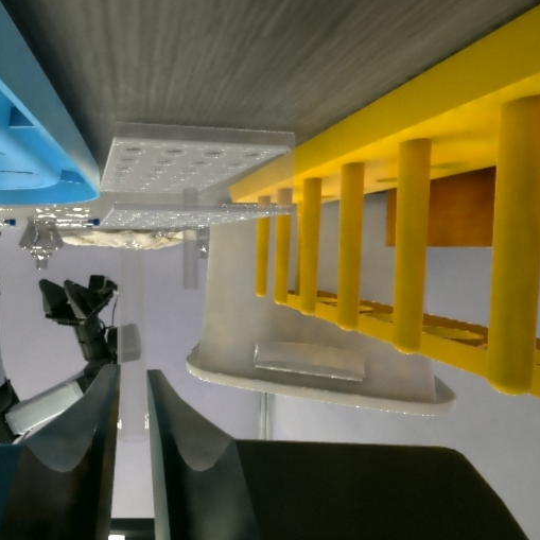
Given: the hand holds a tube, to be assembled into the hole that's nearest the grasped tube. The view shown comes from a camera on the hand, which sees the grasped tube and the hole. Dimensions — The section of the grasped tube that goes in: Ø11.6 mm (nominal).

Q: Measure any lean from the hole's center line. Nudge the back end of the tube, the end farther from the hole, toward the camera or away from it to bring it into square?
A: Away from it
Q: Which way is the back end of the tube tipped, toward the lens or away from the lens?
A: Toward the lens
